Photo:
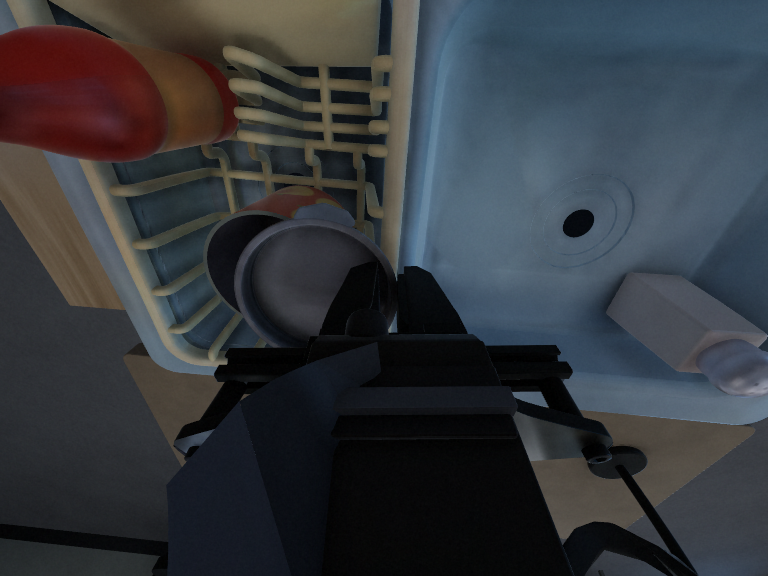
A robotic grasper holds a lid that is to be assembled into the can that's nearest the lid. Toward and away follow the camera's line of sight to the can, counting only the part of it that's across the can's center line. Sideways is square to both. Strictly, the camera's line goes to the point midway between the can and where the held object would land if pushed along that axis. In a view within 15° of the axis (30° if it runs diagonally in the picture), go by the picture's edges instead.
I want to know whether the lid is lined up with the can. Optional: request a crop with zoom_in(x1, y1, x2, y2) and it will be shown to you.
zoom_in(160, 0, 570, 410)
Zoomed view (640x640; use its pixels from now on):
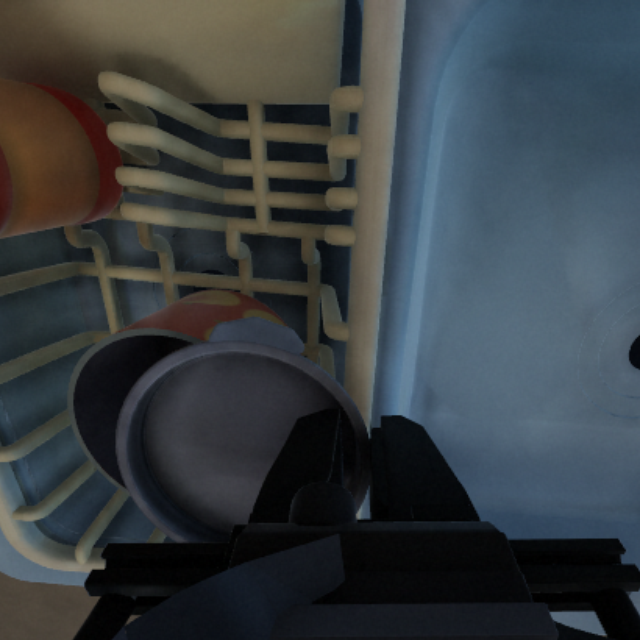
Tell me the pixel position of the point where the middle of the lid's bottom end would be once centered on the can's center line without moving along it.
(161, 450)
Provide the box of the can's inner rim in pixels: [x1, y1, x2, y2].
[74, 333, 274, 512]
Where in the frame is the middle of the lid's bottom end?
(251, 451)
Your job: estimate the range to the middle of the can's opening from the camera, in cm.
14.1 cm
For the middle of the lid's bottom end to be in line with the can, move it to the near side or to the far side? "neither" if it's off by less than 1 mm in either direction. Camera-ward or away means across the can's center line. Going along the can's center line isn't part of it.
far side
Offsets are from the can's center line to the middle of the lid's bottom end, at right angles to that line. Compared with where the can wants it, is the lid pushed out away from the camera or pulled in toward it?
Pulled in
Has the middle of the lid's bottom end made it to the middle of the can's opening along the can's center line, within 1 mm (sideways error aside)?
no
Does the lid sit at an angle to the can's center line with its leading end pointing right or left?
left
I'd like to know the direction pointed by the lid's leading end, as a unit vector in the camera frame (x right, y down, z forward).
[-0.03, -0.44, 0.90]
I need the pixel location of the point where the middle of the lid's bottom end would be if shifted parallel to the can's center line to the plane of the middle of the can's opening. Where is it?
(260, 434)
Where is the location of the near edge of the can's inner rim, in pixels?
(221, 356)
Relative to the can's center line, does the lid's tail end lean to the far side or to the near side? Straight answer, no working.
near side
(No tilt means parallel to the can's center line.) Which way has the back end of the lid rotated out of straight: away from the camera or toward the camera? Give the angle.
Toward the camera, 7°
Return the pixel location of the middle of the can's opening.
(175, 433)
